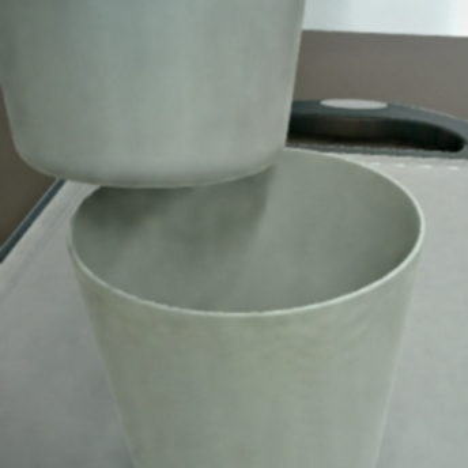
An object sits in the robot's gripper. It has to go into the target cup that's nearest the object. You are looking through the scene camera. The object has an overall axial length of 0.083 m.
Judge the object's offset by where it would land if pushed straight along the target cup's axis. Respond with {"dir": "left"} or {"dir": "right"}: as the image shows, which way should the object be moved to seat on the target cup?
{"dir": "right"}
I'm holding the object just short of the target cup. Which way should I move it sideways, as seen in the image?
Right.
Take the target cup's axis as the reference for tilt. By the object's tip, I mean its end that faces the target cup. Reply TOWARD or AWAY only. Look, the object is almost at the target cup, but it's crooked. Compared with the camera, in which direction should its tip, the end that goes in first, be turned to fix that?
AWAY
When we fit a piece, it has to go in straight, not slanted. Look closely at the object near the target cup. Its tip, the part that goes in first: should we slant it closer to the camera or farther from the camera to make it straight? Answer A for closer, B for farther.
B
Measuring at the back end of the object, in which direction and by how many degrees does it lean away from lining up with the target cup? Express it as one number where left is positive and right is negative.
-4°
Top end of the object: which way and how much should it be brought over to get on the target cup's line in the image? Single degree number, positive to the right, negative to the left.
-4°
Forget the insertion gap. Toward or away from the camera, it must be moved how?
Toward the camera
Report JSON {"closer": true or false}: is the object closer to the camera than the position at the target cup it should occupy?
{"closer": false}
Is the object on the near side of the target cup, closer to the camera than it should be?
No
